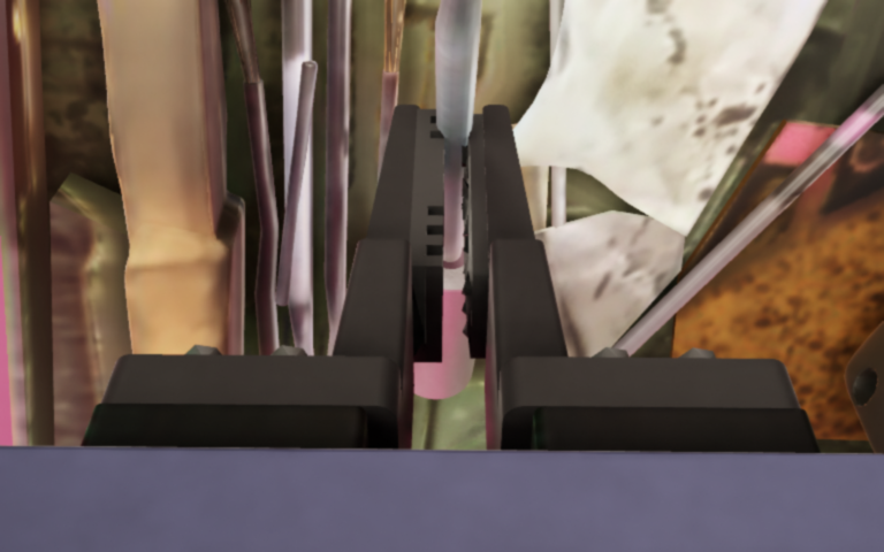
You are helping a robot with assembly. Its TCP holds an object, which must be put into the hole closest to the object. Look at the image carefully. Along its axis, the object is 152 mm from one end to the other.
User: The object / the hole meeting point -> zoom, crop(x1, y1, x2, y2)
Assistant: crop(370, 120, 540, 290)
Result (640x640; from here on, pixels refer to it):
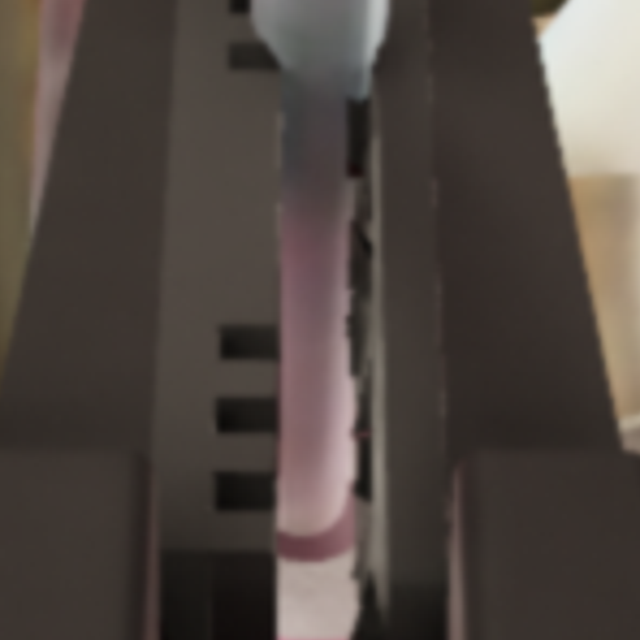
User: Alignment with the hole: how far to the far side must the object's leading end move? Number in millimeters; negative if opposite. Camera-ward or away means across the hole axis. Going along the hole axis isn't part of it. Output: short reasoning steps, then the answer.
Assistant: Leading end at (302, 494), hole at (302, 510)
Gap along the axis ≈ 2.5 mm
Pushed straight in, it lands at (297, 523)
Its miss has a component of 13.7 px to the near side
Scale that way ≈ 14.2 px/mm
Offset = 13.7 / 14.2 = 1.0 mm
Final answer: 1.0
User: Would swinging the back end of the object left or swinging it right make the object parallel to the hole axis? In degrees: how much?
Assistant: Right, 2°
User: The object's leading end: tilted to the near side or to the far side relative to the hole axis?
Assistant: Far side
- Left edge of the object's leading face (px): (257, 488)
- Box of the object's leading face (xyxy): [257, 452, 346, 536]
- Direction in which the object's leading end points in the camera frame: [0.00, 0.28, 0.96]
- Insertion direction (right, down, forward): [-0.08, 0.62, 0.78]
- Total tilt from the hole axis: 23°
